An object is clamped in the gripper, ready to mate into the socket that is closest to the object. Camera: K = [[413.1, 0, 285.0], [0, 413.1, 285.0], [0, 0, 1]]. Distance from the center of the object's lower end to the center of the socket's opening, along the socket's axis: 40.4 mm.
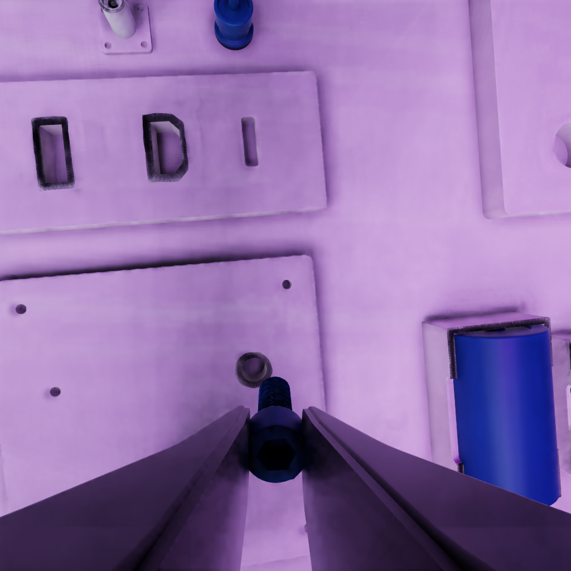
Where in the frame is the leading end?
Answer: [274, 390]
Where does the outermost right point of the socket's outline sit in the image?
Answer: [266, 369]
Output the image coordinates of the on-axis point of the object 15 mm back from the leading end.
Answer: [275, 419]
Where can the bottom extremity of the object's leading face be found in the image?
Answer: [274, 404]
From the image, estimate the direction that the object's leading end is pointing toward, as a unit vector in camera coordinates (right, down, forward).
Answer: [-0.04, -0.19, 0.98]
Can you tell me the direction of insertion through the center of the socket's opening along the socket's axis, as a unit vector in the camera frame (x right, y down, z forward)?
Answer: [-0.11, -0.03, 0.99]
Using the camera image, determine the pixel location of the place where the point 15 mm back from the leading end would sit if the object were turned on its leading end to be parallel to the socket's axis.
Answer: [280, 409]
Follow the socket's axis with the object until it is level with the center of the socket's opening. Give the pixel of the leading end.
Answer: [264, 358]
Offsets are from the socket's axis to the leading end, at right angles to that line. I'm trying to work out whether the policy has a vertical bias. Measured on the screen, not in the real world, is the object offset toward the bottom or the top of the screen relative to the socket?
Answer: Top
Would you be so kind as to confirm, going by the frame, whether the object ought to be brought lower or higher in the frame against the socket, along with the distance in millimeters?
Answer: Lower, 4.0 mm
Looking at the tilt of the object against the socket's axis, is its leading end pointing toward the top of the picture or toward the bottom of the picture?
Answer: Up
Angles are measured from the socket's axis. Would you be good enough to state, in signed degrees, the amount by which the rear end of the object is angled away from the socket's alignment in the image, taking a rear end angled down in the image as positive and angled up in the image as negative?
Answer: +10°
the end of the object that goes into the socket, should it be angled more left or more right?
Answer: left
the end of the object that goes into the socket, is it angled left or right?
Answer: right
